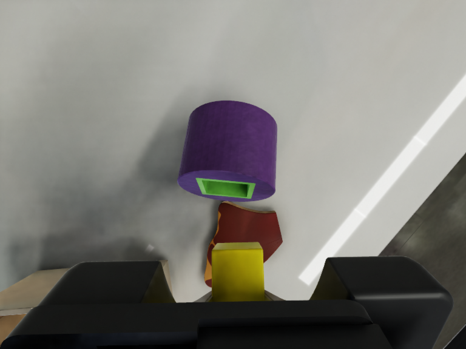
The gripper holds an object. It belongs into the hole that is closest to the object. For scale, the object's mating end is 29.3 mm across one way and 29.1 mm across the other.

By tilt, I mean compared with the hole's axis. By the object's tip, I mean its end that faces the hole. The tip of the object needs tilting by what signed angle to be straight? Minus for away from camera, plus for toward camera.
-11.6°
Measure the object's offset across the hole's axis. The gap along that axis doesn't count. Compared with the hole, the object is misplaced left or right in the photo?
Right
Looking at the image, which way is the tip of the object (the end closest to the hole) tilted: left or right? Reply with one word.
left
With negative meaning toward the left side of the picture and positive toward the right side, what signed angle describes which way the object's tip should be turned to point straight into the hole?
+7.3°
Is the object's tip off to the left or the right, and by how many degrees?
The left, 7.3°
